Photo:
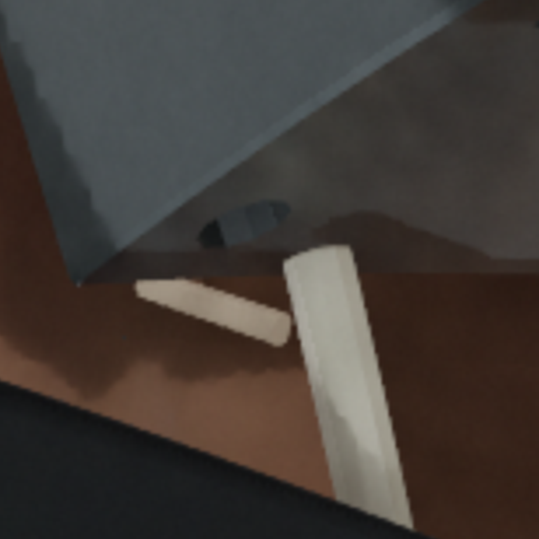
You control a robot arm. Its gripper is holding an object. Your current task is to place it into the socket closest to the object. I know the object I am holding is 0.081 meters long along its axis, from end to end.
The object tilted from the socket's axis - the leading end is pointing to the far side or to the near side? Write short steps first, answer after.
Leading end at (316,253)
10 mm back along its center line: (353,414)
If it were straight, that would be at (368,408)
The difference has a component of 2.4 px to the far side
At about 2.2 px/mm, that's 2.4 / 2.2 = 1.1 mm
Its rear end leans asin(1.1 / 10) = 6° that way, so its leading end points to the near side
So: Near side
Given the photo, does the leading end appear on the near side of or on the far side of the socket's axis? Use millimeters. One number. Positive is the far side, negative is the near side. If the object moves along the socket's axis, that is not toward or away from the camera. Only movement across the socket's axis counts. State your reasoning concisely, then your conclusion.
Leading end at (316,253), socket at (243,224)
Gap along the axis ≈ 2.5 mm
Pushed straight in, it lands at (303,216)
Its miss has a component of 10.9 px to the far side
Scale that way ≈ 5.04 px/mm
Offset = 10.9 / 5.04 = 2.2 mm
So: 2.2
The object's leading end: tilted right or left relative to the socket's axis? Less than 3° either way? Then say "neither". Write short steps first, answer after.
Leading end at (316,253)
10 mm back along its center line: (353,414)
If it were straight, that would be at (368,408)
The difference has a component of 16.4 px left
At about 16.78 px/mm, that's 16.4 / 16.78 = 1.0 mm
Its rear end leans asin(1.0 / 10) = 6° that way, so its leading end points right
So: Right
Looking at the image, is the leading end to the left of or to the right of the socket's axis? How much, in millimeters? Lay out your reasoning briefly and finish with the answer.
Leading end at (316,253), socket at (243,224)
Gap along the axis ≈ 2.5 mm
Pushed straight in, it lands at (303,216)
Its miss has a component of 58.7 px right
Scale that way ≈ 16.79 px/mm
Offset = 58.7 / 16.79 = 3.5 mm
So: Right, 3.5 mm
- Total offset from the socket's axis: 4.1 mm
